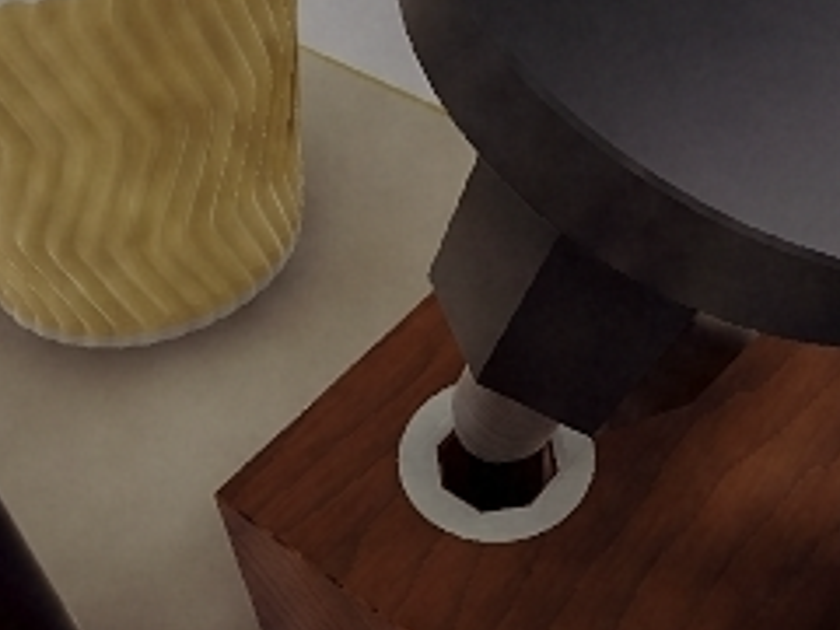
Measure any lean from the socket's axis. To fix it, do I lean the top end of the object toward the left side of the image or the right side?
Left side
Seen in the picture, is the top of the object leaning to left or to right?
right
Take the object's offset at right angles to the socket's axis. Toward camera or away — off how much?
1.8 mm toward the camera.
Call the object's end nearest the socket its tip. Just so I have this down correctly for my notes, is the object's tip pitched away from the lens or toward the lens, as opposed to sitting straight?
Away
